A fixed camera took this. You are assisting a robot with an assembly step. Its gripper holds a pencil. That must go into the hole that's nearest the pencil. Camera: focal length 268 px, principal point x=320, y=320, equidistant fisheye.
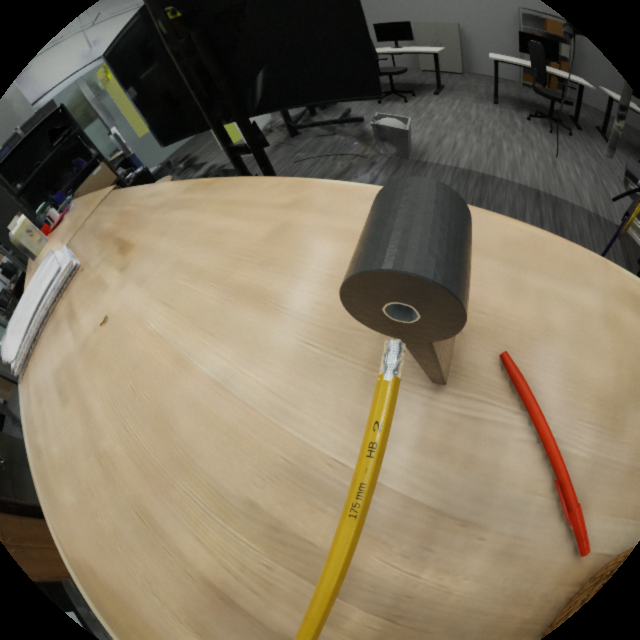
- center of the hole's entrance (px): x=401, y=313
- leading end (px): x=395, y=343
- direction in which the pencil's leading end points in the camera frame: [0.26, -0.89, 0.38]
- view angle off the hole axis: 61 degrees
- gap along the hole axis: 9.2 mm
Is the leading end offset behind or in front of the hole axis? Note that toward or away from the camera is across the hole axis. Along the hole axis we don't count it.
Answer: behind
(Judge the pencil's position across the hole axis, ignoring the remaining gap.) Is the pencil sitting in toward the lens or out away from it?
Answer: out
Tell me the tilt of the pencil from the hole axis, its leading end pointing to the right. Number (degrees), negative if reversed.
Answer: -5
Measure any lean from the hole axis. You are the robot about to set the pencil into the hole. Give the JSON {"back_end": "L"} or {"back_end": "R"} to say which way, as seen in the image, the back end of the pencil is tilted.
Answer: {"back_end": "R"}
